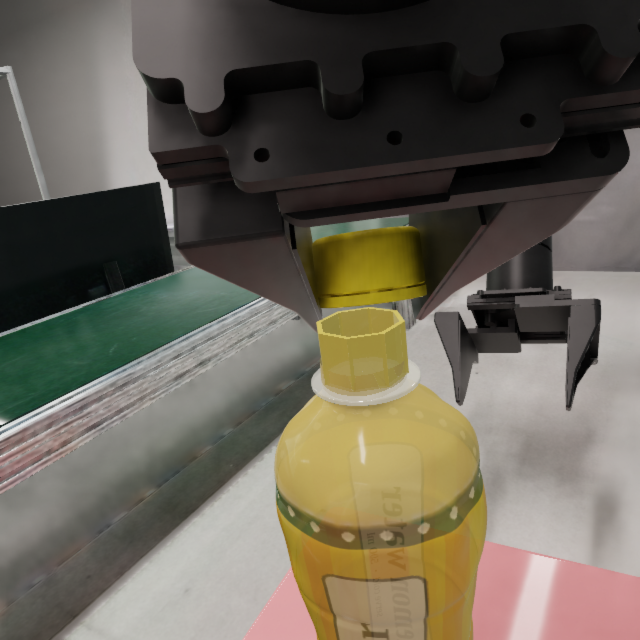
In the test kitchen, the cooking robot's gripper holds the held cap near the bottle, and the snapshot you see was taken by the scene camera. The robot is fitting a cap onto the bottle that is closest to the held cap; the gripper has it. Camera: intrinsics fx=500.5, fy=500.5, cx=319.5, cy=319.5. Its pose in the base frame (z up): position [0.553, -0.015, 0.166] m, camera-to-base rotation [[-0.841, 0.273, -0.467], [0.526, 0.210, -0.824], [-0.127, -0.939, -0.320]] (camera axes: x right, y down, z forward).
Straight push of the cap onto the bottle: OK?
Not yet. Swing the cap's tail end 14 deg toward the camera, pivoting on its leading end. Shift the cap 4.4 mm left and 4.5 mm toward the camera. Then slide it straight on.
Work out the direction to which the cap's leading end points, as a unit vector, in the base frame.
[0.12, 0.20, -0.97]
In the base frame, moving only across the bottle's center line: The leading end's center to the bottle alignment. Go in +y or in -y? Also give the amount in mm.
+y, 1.1 mm
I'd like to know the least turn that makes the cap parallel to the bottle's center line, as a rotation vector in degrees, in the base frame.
[-12, 7, 0]
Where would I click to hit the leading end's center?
(372, 300)
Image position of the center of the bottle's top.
(359, 321)
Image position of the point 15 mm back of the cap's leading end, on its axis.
(366, 249)
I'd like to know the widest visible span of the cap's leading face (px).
109 px
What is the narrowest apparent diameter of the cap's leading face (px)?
7 px
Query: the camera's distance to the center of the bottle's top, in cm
14.6 cm
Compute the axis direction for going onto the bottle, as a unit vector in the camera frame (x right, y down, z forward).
[0.13, 0.94, 0.32]
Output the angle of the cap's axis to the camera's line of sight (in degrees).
86 deg
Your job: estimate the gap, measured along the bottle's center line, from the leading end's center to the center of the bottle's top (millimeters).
4.5 mm
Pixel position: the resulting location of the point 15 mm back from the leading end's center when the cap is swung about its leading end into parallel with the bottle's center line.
(367, 250)
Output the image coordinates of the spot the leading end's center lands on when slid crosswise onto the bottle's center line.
(357, 306)
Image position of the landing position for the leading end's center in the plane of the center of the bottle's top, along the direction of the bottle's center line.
(373, 315)
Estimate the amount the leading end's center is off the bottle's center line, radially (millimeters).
6.3 mm
